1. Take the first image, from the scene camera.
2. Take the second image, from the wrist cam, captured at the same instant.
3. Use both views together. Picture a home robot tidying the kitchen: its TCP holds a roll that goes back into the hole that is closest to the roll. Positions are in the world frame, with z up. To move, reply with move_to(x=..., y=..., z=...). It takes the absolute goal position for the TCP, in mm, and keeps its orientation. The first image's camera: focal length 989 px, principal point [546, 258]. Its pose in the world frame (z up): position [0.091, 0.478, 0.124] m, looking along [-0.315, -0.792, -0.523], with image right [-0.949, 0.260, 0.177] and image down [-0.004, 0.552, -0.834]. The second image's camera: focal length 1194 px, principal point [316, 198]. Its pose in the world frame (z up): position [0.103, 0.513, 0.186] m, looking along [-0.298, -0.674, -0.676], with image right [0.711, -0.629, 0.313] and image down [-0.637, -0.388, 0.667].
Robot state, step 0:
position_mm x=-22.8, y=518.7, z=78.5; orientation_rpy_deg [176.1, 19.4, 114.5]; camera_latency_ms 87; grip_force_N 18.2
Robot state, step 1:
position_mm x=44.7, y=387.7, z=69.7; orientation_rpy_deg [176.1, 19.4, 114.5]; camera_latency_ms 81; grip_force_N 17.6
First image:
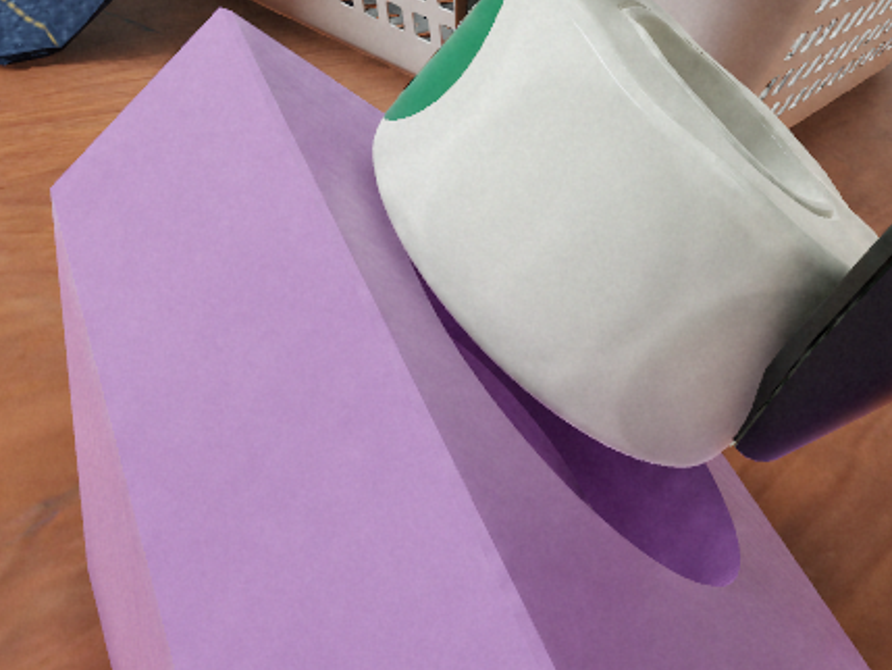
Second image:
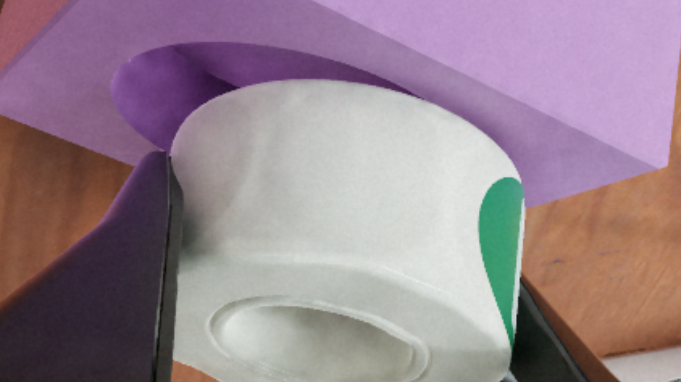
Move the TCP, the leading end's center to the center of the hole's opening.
move_to(x=43.3, y=396.6, z=63.0)
